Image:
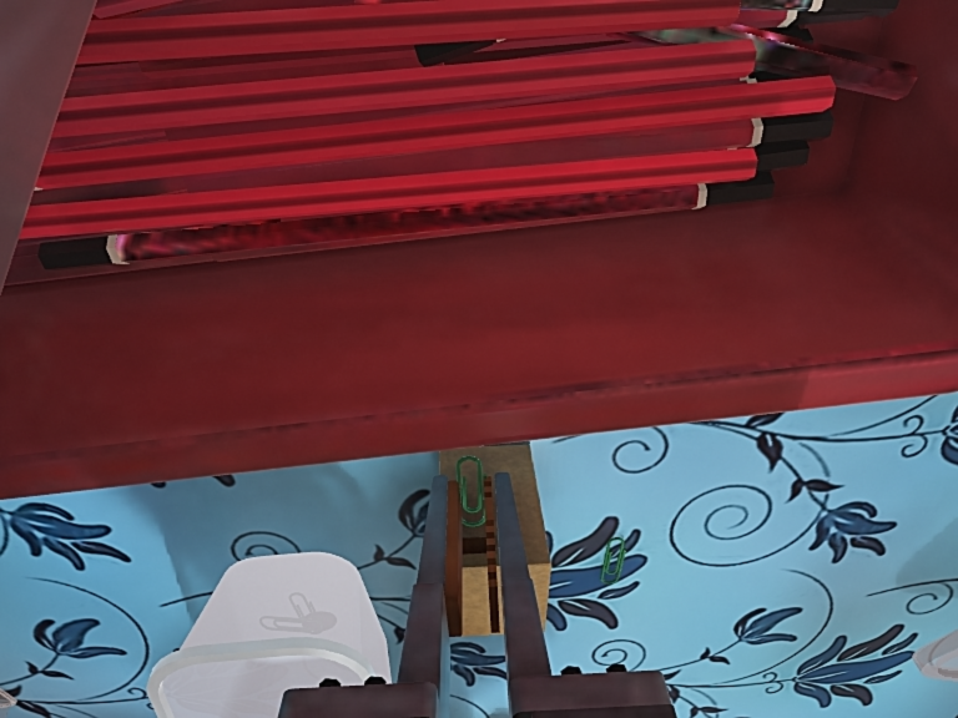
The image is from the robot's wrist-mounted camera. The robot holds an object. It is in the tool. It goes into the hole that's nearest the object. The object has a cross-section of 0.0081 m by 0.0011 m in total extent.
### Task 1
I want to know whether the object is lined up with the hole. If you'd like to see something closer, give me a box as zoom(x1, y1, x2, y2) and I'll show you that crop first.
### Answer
zoom(380, 430, 540, 590)
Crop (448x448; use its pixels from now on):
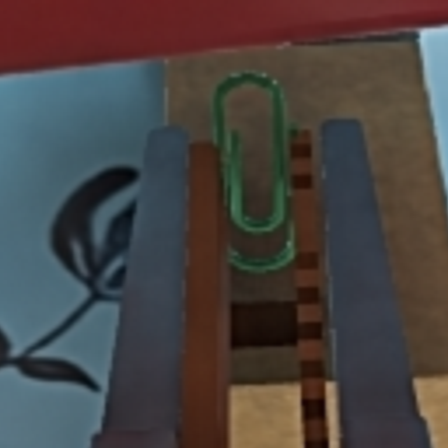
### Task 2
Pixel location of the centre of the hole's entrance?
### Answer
(263, 324)
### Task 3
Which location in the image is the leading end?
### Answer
(259, 269)
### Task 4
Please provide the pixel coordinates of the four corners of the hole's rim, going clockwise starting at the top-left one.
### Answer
(202, 305), (322, 299), (327, 344), (203, 349)
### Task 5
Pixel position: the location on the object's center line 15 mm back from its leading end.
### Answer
(257, 174)
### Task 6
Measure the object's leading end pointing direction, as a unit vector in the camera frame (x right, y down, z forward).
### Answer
[0.01, 0.78, 0.62]
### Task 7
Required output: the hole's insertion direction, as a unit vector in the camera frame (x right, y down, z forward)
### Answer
[0.00, 0.82, 0.57]
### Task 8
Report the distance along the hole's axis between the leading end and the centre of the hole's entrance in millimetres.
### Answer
6 mm
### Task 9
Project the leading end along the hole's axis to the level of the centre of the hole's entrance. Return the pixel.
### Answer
(259, 309)
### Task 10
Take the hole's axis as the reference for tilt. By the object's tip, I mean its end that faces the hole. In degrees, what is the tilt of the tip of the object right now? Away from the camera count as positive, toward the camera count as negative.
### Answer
+4°
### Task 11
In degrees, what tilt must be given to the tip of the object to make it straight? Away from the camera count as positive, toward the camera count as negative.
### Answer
-4°
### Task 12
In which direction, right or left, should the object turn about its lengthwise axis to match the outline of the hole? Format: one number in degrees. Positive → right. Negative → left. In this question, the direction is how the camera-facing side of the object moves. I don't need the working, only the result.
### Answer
3
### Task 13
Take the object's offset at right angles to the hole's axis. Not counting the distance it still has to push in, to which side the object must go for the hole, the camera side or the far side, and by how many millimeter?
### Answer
To the camera side, 2 mm.
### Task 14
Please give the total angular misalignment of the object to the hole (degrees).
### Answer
4
